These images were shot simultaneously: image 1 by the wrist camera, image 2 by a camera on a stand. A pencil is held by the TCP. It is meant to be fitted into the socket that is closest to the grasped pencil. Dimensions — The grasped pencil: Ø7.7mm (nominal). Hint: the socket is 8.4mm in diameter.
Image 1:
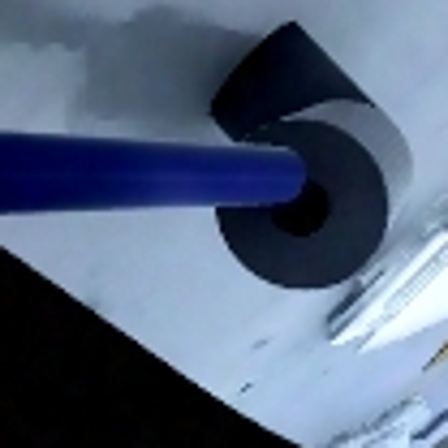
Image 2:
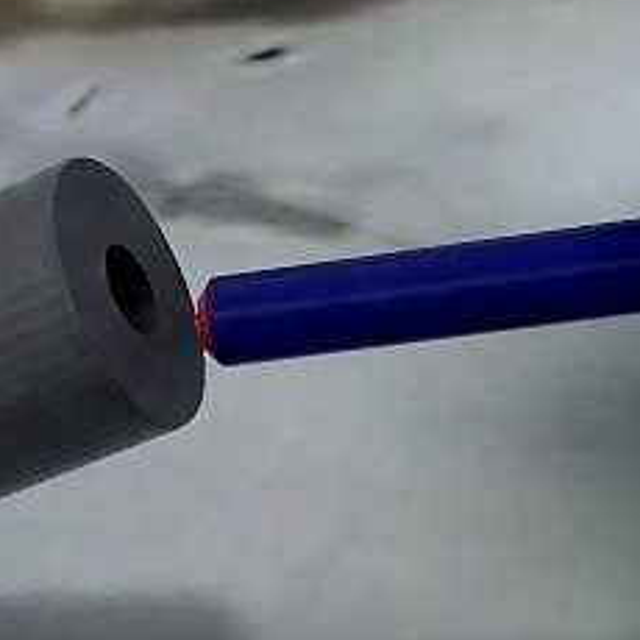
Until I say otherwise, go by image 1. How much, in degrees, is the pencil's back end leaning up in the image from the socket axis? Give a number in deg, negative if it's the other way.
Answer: 7
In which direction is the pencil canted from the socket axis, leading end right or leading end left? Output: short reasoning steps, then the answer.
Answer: Leading end at (287, 175)
50 mm back along its center line: (27, 173)
If it were straight, that would be at (169, 254)
The difference has a component of 152.9 px left
At about 10.28 px/mm, that's 152.9 / 10.28 = 14.9 mm
Its back end leans asin(14.9 / 50) = 17° that way, so its leading end points right
Answer: Right
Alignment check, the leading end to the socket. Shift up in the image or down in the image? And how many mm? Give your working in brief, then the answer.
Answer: Leading end at (287, 175), socket at (298, 206)
Gap along the axis ≈ 5.0 mm
Pushed straight in, it lands at (294, 170)
Its miss has a component of 36.0 px up in the image
Scale that way ≈ 7.01 px/mm
Offset = 36.0 / 7.01 = 5.1 mm
Answer: Down, 5.1 mm
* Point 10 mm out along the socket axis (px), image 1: (284, 219)
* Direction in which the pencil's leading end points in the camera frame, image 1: [0.62, -0.03, 0.79]
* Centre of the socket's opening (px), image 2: (131, 289)
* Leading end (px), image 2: (196, 325)
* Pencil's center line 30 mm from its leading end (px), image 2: (559, 276)
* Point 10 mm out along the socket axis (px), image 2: (233, 246)
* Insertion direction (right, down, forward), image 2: [-0.84, 0.37, 0.40]
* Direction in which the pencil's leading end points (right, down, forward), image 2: [-0.97, 0.14, 0.21]
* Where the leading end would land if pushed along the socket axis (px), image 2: (145, 346)
